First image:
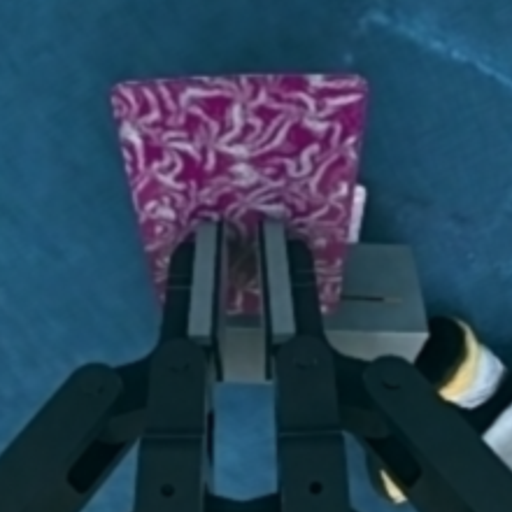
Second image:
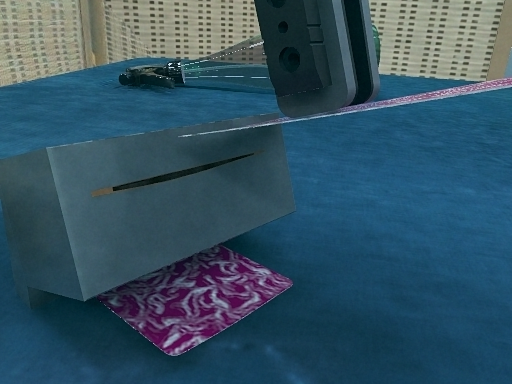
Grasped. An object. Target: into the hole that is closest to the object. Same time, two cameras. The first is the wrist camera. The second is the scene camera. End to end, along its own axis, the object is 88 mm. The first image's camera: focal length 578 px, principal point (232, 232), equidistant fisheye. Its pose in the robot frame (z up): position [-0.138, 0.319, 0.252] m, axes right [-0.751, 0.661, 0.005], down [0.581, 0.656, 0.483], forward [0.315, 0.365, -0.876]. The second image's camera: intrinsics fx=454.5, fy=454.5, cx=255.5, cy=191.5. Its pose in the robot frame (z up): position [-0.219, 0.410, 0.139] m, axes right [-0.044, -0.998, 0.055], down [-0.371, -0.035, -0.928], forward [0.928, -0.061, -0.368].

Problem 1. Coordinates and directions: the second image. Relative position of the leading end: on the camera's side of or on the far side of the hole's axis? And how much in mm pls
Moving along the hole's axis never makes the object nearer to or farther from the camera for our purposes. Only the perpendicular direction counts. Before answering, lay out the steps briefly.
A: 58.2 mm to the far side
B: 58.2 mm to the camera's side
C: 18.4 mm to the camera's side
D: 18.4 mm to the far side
The second image: leading end at (235, 127), hole at (193, 170)
The first image: leading end at (248, 314), hole at (302, 295)
Let g be the gap along the axis, d the offset away from the second image's camera, and s the offset downward in the second image
s ≈ -11.8 mm
In the second image it looks 15.8 mm out along the axis: 0.63 g + 0.77 d + 0.05 s = 15.8
In the first image it looks -15.8 mm across the axis (right is positive): -0.98 d - 0.19 s = -15.8
Solving: g = 3.5 mm, d = 18.4 mm
=> D
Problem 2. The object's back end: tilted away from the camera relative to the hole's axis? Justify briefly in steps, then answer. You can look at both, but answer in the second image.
If it were straight, the object would be seen about 45° from end-on
It's seen about 50° from end-on
Its back end leans 50 - 45 = 5° away from the camera, so its leading end points towards the camera
=> Yes
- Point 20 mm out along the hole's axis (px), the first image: (311, 258)
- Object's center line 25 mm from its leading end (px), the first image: (246, 265)
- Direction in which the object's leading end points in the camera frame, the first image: [0.04, 0.69, 0.73]
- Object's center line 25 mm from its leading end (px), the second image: (298, 117)
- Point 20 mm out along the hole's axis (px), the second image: (238, 165)
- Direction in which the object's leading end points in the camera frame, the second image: [-0.78, 0.04, 0.62]
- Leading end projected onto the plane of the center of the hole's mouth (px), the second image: (228, 128)
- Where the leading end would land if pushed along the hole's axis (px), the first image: (247, 320)
